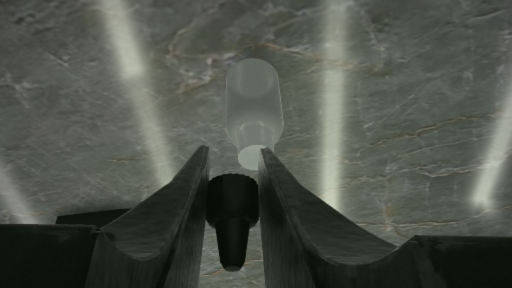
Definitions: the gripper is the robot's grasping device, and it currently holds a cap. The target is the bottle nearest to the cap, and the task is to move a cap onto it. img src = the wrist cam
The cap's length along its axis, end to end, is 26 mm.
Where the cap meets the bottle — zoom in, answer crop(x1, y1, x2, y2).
crop(120, 58, 350, 288)
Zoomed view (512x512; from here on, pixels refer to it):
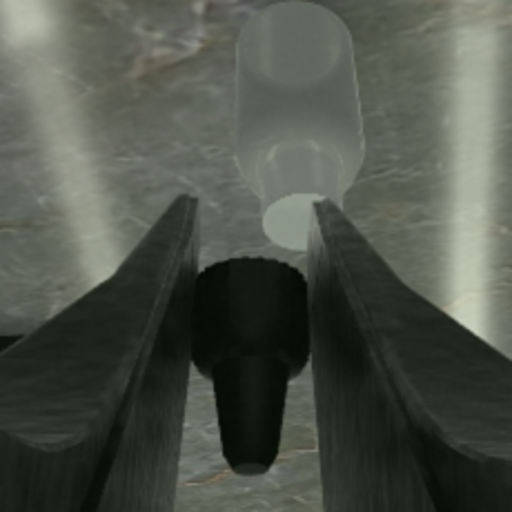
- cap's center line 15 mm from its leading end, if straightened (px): [250, 375]
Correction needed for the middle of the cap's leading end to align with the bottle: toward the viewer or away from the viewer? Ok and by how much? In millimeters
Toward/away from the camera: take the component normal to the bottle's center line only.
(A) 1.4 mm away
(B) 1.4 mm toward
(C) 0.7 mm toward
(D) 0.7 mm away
A
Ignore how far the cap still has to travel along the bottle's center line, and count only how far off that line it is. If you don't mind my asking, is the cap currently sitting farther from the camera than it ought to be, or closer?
closer
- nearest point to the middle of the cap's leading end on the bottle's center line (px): [306, 290]
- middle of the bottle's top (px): [302, 222]
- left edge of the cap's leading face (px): [193, 285]
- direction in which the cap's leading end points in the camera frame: [-0.03, -0.83, 0.56]
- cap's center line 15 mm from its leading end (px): [250, 389]
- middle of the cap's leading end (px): [250, 284]
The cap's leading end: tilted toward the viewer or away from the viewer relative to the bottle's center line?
toward
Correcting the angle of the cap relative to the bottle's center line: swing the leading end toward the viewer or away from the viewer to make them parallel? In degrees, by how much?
13° away
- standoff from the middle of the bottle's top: 13.0 mm
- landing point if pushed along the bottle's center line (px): [250, 216]
